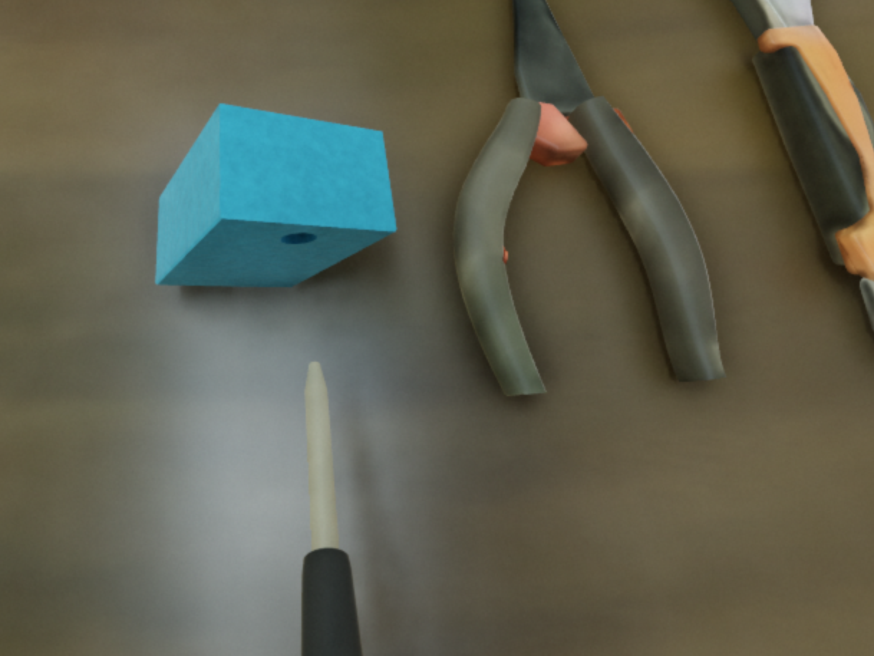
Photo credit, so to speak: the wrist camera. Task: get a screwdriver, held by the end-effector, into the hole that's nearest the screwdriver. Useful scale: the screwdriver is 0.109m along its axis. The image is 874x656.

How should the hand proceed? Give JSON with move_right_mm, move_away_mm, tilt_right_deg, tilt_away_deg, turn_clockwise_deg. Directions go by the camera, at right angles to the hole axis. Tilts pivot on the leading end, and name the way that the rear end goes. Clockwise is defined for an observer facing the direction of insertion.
{"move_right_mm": -1.6, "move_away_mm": 3.8, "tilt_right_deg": 1, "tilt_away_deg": 26, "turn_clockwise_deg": 0}
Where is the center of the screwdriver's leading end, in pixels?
(314, 364)
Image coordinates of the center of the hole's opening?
(298, 238)
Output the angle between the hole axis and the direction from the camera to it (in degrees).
74 deg
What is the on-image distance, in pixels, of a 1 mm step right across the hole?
4.1
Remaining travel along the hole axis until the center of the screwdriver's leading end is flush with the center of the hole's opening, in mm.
29 mm
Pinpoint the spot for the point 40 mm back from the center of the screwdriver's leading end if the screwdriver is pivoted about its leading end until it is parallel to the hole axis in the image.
(331, 593)
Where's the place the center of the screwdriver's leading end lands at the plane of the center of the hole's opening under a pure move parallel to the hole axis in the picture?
(305, 233)
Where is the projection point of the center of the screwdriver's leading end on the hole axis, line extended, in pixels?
(307, 366)
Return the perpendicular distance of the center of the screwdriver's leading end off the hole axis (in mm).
4 mm
